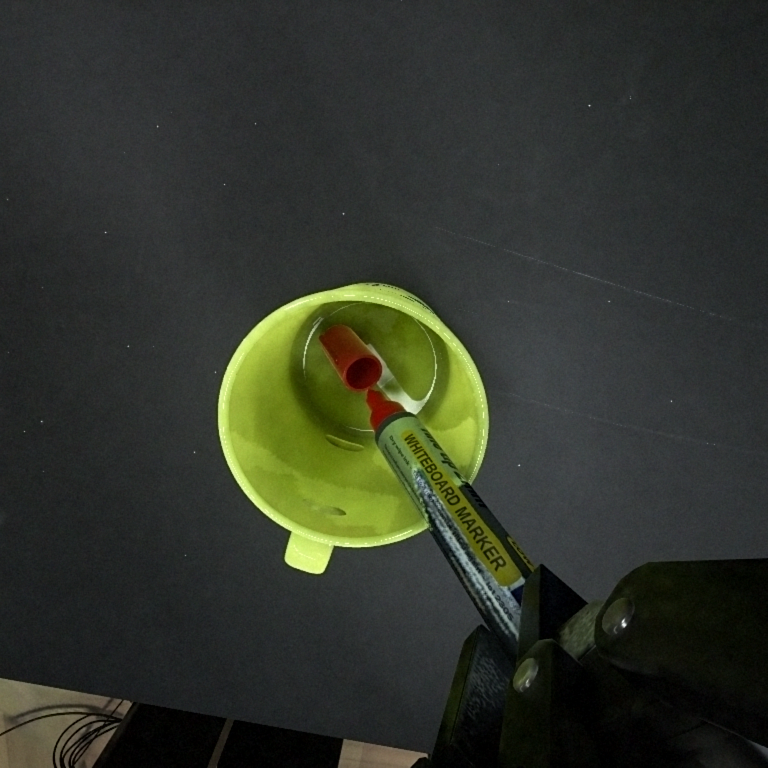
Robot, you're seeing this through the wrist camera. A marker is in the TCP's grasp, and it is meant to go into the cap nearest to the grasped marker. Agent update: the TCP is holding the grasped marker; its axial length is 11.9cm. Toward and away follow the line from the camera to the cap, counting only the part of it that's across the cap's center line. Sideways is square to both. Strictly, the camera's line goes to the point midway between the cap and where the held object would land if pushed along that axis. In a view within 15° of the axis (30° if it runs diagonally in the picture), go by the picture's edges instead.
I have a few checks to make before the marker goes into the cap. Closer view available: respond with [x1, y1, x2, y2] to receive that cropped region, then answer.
[320, 320, 430, 430]
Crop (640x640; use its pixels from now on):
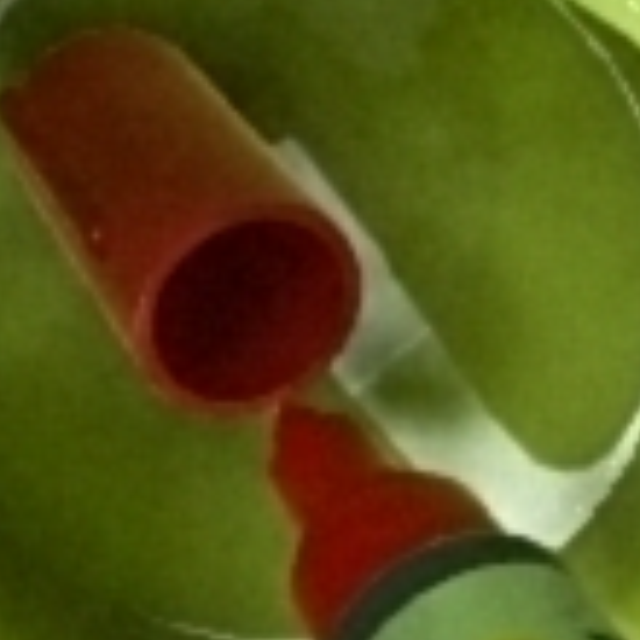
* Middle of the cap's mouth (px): (251,312)
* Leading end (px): (285,409)
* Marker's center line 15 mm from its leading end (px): (371,534)
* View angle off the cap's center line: 37 degrees
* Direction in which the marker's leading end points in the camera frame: [-0.40, -0.53, 0.75]
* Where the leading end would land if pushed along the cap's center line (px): (229,334)
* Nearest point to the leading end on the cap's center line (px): (307,386)
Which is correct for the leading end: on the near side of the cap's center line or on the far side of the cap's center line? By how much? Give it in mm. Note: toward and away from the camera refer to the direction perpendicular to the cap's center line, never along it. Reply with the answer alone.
Far side, 0.5 mm
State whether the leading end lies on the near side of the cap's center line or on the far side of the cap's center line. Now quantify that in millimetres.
Far side, 0.5 mm
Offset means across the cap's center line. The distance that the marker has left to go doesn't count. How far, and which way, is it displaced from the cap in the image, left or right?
2.2 mm left
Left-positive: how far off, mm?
2.2 mm
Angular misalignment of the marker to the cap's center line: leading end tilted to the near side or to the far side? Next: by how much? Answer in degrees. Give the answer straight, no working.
Near side, 2 degrees
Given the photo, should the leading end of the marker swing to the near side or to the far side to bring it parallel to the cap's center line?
Far side
